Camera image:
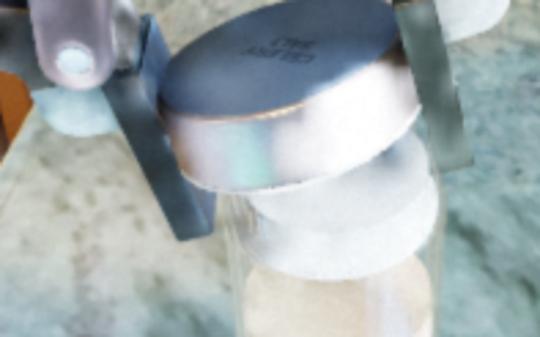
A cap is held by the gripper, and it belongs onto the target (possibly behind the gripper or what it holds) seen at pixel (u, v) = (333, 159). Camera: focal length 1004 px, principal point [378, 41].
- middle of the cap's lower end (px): [300, 119]
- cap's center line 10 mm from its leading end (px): [284, 71]
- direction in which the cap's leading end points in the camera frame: [0.23, 0.87, 0.43]
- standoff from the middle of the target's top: 14.4 mm
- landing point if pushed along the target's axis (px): [303, 180]

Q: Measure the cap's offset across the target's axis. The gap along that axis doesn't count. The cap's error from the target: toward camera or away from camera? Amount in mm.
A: Toward camera, 5.6 mm.

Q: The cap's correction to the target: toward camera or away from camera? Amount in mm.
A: Away from camera, 5.6 mm.

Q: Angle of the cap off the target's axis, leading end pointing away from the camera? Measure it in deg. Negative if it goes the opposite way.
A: -8

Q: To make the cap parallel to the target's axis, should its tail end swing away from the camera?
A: no
